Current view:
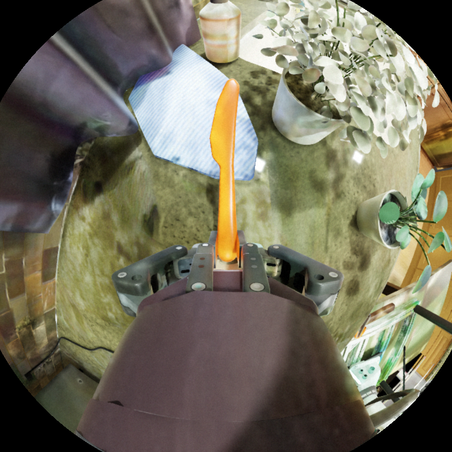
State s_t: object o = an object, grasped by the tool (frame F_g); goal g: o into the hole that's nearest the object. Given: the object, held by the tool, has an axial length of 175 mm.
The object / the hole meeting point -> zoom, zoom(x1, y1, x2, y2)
zoom(170, 190, 280, 300)
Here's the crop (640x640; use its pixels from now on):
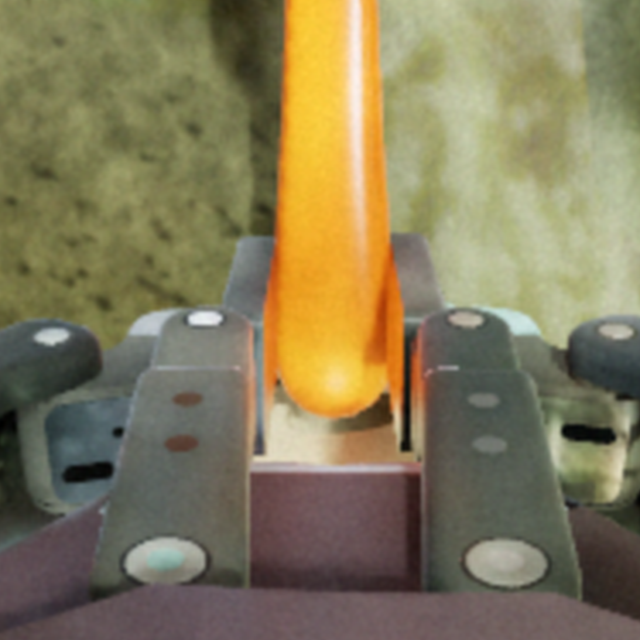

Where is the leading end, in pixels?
x=335, y=414

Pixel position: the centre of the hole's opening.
x=345, y=412

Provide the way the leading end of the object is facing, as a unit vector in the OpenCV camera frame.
[0.03, 0.92, 0.40]

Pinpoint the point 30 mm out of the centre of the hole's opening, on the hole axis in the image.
x=324, y=264

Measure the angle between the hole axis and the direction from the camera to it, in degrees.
57°

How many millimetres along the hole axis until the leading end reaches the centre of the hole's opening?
2 mm

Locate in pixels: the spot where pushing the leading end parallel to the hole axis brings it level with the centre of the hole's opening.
x=336, y=422

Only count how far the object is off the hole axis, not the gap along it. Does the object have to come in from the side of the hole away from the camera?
No

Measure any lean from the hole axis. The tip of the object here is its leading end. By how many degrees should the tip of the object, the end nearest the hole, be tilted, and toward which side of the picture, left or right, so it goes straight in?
5° to the right

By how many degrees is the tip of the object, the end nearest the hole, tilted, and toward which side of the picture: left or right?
5° to the left

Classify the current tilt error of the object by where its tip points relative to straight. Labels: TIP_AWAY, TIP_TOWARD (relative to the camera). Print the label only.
TIP_AWAY

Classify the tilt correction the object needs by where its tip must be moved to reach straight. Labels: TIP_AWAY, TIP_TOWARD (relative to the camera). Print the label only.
TIP_TOWARD
